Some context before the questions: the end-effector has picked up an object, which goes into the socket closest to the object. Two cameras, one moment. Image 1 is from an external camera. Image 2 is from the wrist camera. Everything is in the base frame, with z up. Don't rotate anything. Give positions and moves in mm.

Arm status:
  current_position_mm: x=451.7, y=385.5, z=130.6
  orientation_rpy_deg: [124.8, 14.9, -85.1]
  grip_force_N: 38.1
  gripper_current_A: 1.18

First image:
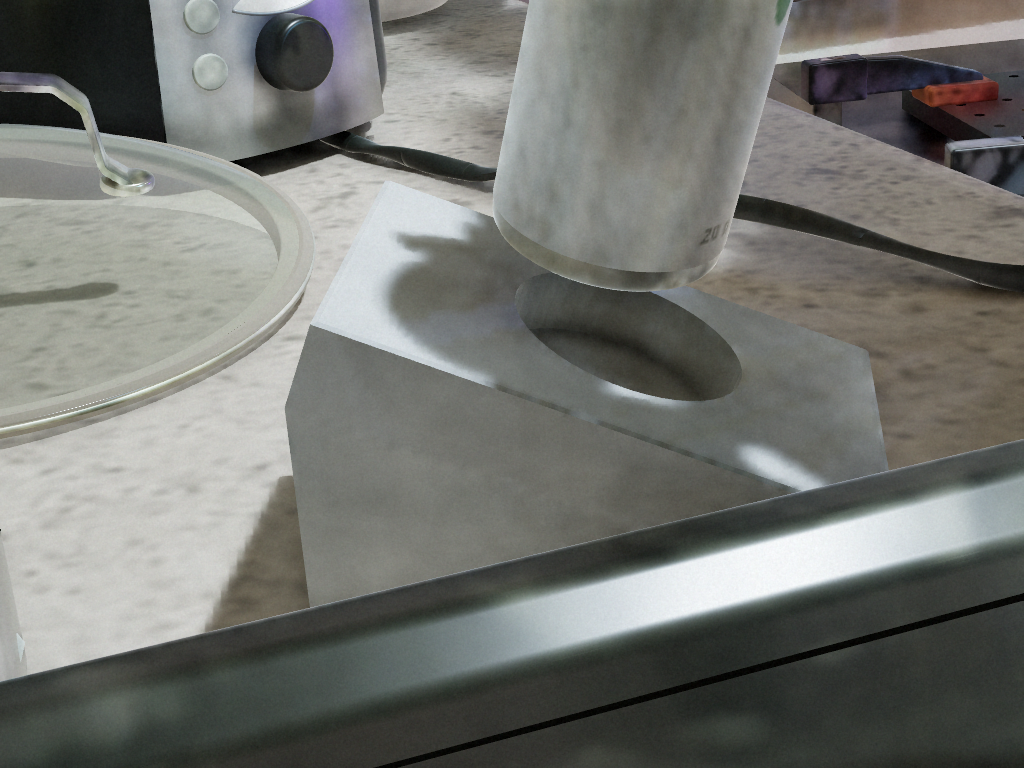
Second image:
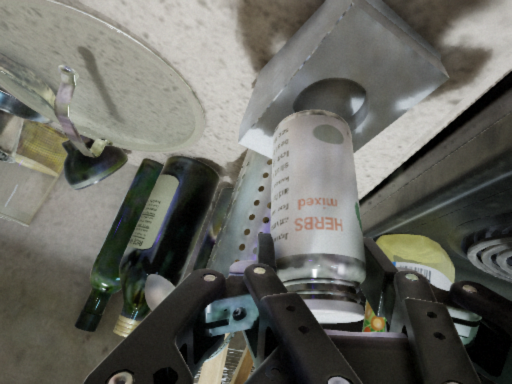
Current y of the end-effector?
385.5

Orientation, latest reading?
[124.8, 14.9, -85.1]

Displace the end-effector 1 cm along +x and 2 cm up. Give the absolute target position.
x=461.7, y=385.5, z=150.6
